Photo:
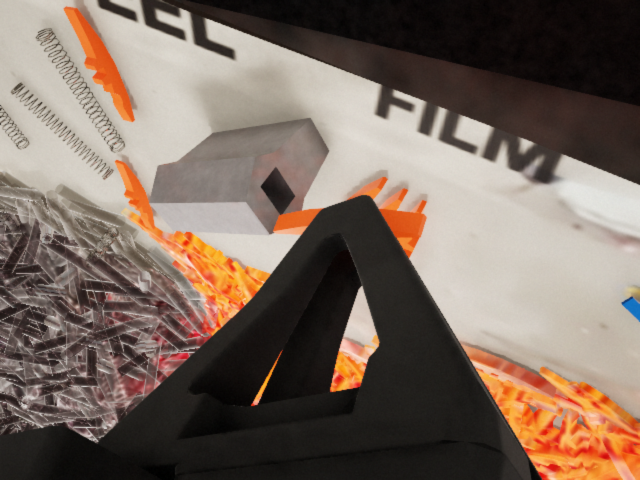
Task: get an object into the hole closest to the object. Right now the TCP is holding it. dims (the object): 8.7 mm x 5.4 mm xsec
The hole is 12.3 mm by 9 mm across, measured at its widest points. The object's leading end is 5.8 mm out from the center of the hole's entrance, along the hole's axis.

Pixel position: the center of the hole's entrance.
(278, 191)
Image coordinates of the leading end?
(277, 224)
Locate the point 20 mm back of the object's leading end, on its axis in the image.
(330, 225)
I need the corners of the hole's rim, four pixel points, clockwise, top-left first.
(275, 166), (295, 196), (281, 216), (260, 186)
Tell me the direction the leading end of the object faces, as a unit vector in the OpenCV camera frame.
[-0.76, -0.03, 0.65]
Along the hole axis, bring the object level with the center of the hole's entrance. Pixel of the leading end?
(263, 223)
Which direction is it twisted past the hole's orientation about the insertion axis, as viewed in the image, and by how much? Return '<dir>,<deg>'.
counterclockwise,15
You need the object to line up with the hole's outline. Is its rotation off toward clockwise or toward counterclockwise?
It's off toward counterclockwise.
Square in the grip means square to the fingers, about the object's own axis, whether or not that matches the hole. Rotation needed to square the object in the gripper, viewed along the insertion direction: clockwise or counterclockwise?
Clockwise
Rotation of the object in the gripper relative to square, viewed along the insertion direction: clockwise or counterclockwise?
Counterclockwise
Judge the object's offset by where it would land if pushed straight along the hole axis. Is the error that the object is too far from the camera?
No
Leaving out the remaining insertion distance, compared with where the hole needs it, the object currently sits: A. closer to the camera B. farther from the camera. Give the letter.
A
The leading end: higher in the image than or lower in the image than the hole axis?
lower
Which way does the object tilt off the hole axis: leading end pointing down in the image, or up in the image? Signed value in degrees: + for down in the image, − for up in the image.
0
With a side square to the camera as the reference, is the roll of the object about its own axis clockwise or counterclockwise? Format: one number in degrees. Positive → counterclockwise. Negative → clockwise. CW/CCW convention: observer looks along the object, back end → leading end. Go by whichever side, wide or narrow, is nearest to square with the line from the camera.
-29
